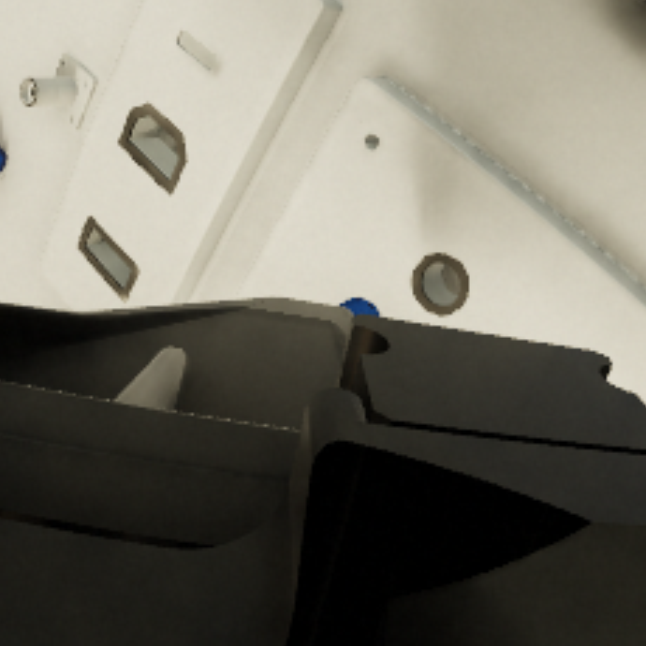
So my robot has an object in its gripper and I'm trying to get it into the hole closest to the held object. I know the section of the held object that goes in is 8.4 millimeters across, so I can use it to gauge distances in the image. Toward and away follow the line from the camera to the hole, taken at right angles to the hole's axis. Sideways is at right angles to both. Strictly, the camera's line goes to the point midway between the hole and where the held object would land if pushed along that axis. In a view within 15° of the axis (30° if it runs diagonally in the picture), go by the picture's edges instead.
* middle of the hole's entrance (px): [440, 284]
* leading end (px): [359, 319]
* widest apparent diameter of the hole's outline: 44 px
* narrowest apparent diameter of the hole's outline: 39 px
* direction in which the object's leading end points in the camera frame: [0.42, -0.24, 0.88]
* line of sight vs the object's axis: 27.7°
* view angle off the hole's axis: 28.3°
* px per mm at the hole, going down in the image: 5.0
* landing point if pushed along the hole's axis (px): [428, 290]

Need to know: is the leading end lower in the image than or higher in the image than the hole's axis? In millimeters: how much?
lower, 0.3 mm

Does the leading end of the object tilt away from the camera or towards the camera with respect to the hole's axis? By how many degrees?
Hard to tell from this view: probably between 1.0° towards and 33.0° away. I'd look again from closer, or from another side.

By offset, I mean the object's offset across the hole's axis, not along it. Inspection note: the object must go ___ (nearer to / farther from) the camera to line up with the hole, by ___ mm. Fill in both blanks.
Nearer to, 3.0 mm

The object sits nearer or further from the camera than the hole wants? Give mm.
Further, 3.0 mm.

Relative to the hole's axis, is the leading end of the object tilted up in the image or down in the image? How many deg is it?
Unclear from this view: probably between 20.0° up and 13.0° down. A closer look or another angle would help.
